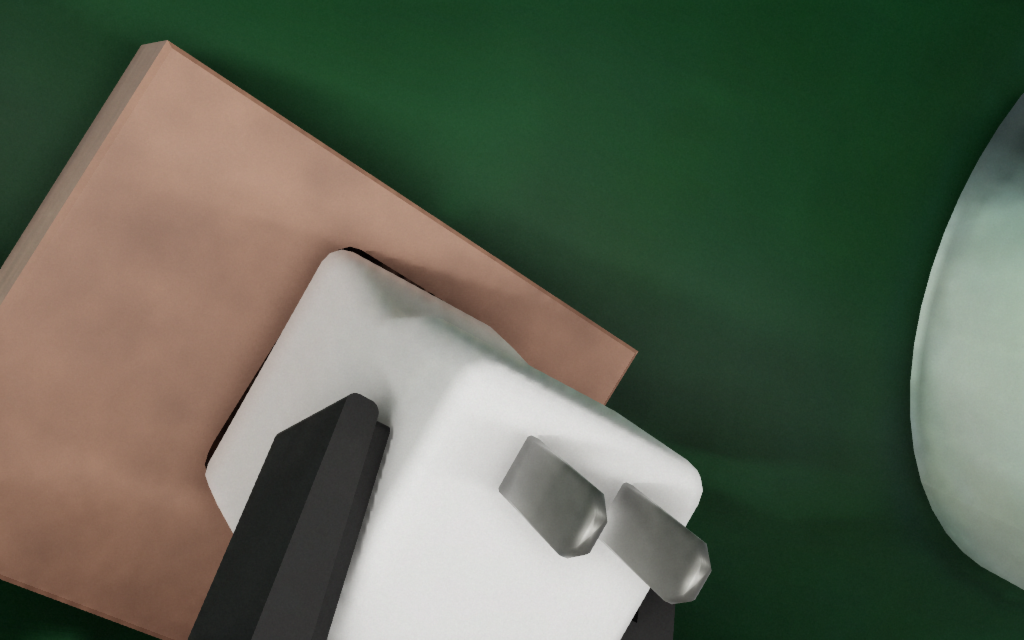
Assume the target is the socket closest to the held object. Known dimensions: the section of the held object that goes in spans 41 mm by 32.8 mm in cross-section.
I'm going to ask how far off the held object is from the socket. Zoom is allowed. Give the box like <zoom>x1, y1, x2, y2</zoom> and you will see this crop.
<zoom>130, 10, 760, 640</zoom>
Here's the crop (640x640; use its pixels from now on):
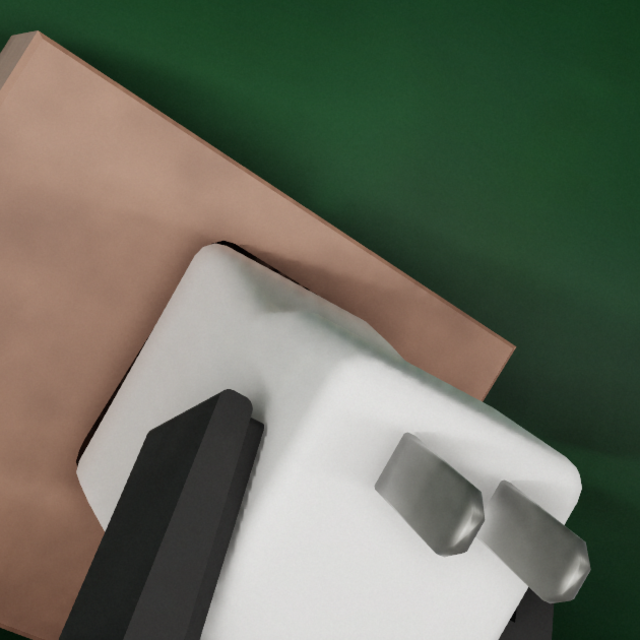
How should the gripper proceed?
Twist the held object 3° clockwise, as seen from its tail end. Shift the held object 1 mm right and 1 mm down in the image. Then slide it straight in.
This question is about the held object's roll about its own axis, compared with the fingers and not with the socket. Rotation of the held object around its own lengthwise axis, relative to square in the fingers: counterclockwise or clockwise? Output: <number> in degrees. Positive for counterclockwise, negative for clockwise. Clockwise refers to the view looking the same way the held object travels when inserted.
2
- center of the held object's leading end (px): (228, 399)
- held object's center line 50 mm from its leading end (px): (338, 539)
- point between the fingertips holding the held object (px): (360, 502)
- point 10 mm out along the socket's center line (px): (250, 419)
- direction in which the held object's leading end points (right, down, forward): [-0.38, -0.24, 0.90]
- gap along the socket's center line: 3 mm
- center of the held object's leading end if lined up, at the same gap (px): (237, 405)
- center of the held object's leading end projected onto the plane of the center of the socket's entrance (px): (224, 393)
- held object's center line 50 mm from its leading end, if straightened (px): (344, 532)
